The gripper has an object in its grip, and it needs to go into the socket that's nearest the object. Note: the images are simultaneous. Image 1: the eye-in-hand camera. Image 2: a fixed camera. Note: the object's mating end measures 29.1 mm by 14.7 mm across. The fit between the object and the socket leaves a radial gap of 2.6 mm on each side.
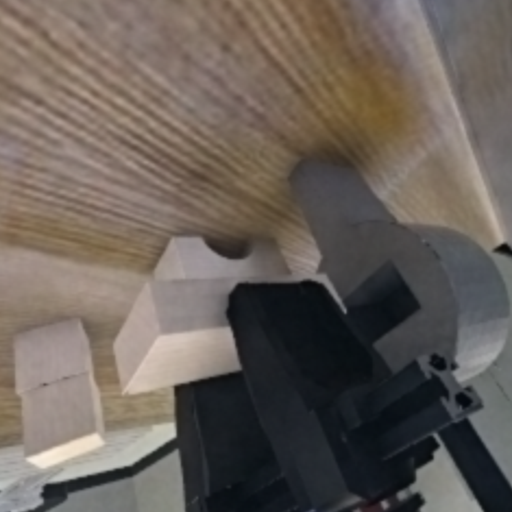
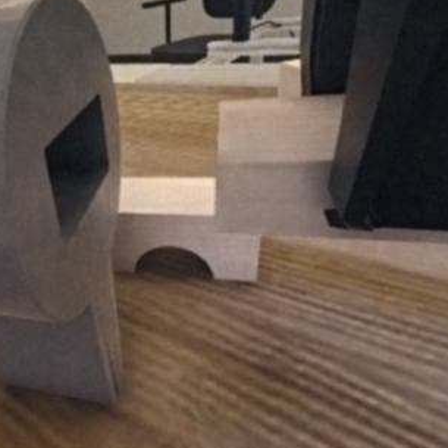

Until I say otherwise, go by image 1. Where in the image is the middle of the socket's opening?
(373, 308)
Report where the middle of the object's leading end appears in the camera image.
(312, 316)
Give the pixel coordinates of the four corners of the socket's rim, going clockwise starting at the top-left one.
(333, 308), (390, 258), (421, 307), (357, 355)
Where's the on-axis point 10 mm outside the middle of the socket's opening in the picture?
(355, 310)
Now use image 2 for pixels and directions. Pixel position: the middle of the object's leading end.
(216, 160)
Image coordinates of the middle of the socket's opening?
(84, 161)
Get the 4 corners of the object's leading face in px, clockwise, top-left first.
(218, 100), (217, 160), (214, 234), (215, 160)
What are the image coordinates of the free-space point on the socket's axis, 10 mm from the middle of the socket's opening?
(130, 161)
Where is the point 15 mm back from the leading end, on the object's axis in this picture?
(301, 159)
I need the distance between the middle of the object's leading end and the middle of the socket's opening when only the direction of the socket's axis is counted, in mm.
26 mm
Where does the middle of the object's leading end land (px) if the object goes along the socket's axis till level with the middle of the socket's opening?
(91, 161)
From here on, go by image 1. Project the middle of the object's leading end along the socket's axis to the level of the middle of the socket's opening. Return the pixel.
(362, 309)
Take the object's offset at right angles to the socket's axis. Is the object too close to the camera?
No.
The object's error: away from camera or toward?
Away from the camera.
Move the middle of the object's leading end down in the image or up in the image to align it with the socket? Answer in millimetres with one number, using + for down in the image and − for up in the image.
0
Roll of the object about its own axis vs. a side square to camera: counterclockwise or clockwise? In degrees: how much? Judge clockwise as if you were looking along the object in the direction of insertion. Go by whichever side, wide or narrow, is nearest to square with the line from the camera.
counterclockwise, 27.3°
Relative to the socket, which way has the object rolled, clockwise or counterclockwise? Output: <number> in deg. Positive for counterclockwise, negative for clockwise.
+2.7
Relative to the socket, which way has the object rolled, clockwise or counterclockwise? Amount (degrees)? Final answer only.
counterclockwise, 2.7°
